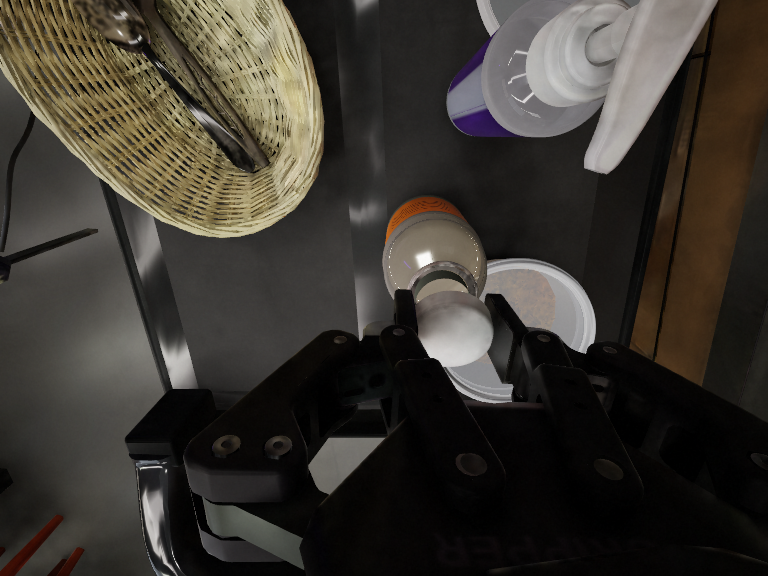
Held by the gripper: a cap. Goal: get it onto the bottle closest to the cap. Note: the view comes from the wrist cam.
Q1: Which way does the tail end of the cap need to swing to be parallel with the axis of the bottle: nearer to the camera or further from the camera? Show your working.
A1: Leading end at (449, 323)
10 mm back along its center line: (451, 340)
If it were straight, that would be at (451, 334)
The difference has a component of 5.6 px further from the camera
At about 2.2 px/mm, that's 5.6 / 2.2 = 2.5 mm
Its tail end leans asin(2.5 / 10) = 14° that way, so its leading end points nearer to the camera
Answer: nearer
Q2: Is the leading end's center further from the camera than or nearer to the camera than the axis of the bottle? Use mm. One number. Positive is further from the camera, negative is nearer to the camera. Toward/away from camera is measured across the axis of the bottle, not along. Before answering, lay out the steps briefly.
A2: Leading end at (449, 323), bottle at (443, 298)
Gap along the axis ≈ 24.3 mm
Pushed straight on, it lands at (443, 300)
Its miss has a component of 1.4 px further from the camera
Scale that way ≈ 1.9 px/mm
Offset = 1.4 / 1.9 = 0.7 mm
Answer: +0.7
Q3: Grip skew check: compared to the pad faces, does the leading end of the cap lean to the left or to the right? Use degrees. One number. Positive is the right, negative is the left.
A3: +3
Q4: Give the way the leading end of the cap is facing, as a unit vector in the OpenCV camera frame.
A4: [0.05, -0.61, 0.79]
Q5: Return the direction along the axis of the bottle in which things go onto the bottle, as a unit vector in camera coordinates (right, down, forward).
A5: [0.04, -0.37, 0.93]
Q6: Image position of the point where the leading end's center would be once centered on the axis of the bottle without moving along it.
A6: (449, 321)
